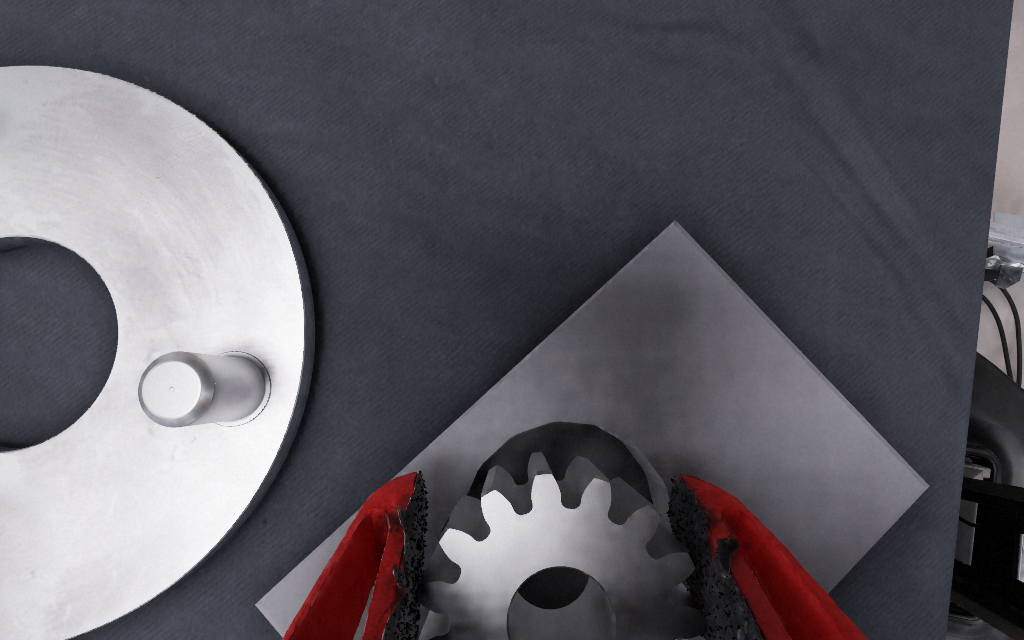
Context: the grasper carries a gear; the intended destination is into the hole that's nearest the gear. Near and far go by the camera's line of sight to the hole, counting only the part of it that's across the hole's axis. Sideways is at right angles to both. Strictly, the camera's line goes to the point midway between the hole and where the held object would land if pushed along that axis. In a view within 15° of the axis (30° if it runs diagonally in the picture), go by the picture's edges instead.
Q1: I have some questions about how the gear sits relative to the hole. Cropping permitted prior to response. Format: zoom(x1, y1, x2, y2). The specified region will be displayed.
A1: zoom(350, 130, 860, 640)
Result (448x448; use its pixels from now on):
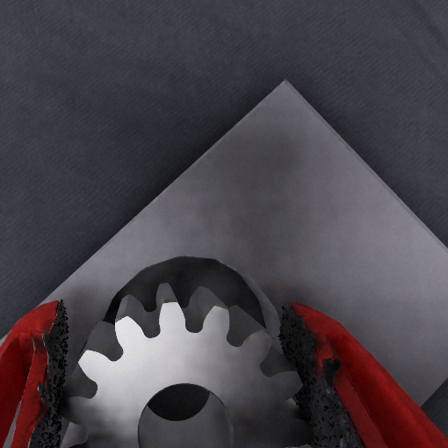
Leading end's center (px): [175, 383]
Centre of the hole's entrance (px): [191, 352]
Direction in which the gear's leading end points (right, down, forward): [0.01, 0.13, 0.99]
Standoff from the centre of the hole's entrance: 10.1 mm
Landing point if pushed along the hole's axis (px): [171, 369]
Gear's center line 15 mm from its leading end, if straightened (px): [184, 409]

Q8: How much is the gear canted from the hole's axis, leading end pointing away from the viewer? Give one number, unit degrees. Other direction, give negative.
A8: 1

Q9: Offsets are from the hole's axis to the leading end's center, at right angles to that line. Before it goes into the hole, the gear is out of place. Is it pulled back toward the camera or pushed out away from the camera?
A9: Pushed out

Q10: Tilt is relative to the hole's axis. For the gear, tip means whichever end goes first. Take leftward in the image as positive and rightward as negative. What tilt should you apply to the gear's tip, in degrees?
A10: 2°

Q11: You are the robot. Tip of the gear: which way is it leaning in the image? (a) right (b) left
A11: a
